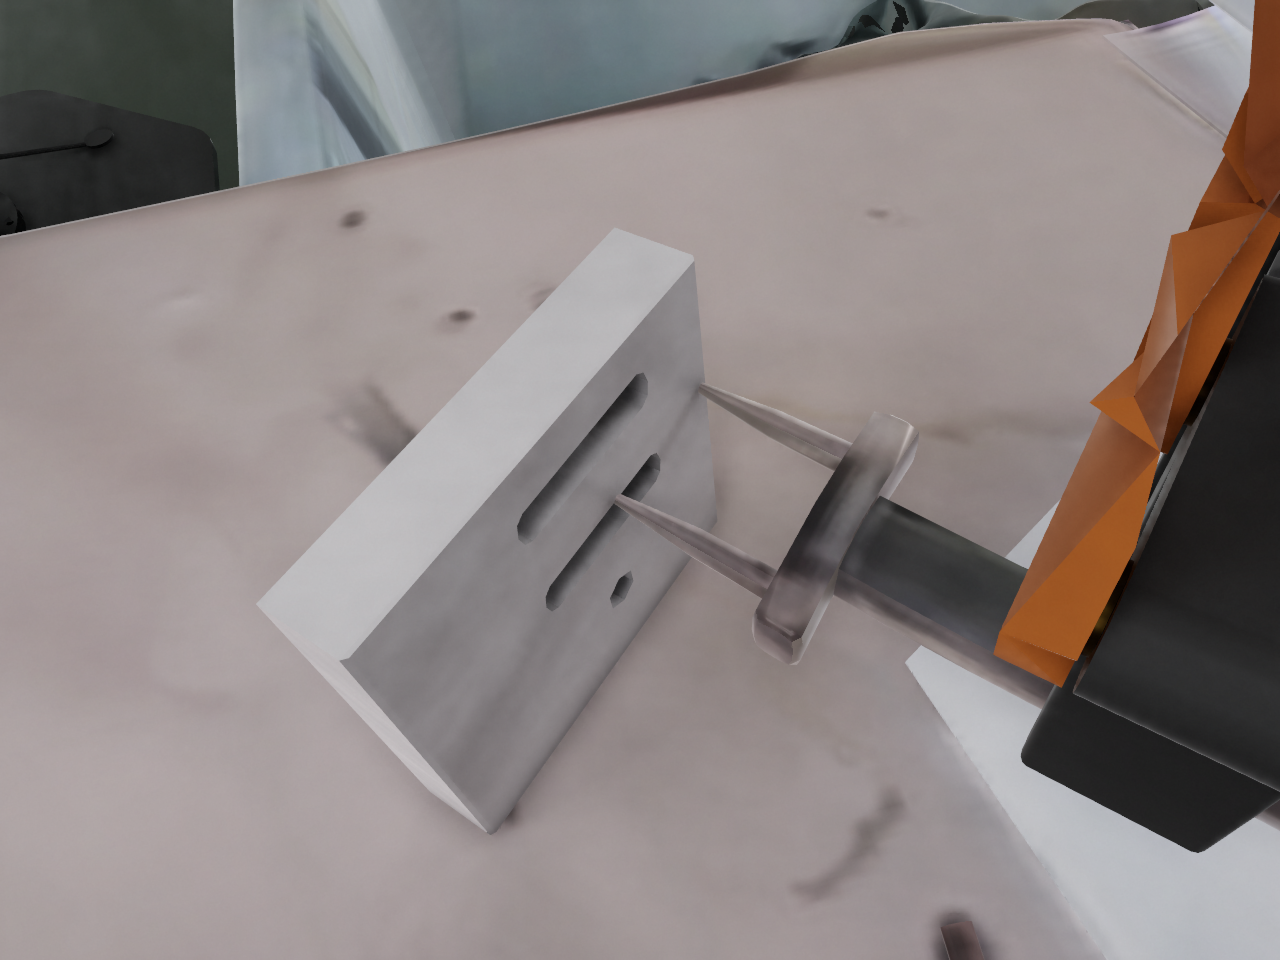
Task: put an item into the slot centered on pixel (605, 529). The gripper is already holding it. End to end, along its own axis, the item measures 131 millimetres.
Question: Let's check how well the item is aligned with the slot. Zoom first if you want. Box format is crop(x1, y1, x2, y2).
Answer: crop(480, 180, 1160, 860)
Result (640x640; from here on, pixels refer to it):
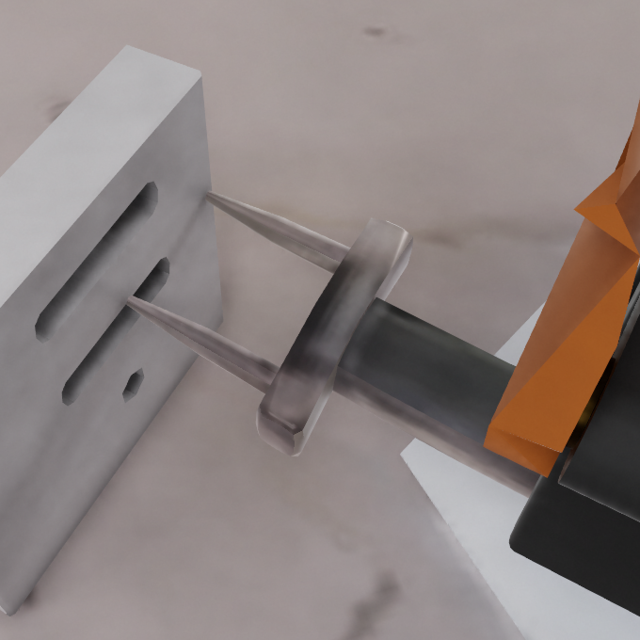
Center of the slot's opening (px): [118, 328]
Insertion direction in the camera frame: [-0.82, -0.40, 0.40]
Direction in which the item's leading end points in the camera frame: [-0.83, -0.44, 0.34]

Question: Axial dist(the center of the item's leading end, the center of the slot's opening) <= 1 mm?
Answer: Yes
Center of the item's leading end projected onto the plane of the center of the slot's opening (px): [167, 244]
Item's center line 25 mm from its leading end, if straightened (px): [305, 307]

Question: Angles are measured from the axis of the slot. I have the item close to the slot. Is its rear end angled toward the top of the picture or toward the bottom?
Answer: Bottom

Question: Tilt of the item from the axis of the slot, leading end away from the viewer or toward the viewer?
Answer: Toward

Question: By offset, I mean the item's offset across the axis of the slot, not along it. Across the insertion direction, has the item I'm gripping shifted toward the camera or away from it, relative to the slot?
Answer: It has shifted away from the camera.

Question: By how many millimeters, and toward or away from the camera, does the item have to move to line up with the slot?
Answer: 2.9 mm toward the camera.

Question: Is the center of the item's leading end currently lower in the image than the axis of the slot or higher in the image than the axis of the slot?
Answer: Higher

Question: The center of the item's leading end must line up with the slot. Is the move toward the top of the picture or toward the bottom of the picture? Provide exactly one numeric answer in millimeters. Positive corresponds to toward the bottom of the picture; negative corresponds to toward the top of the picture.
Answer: 15.8
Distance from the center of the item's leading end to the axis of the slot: 16.1 mm
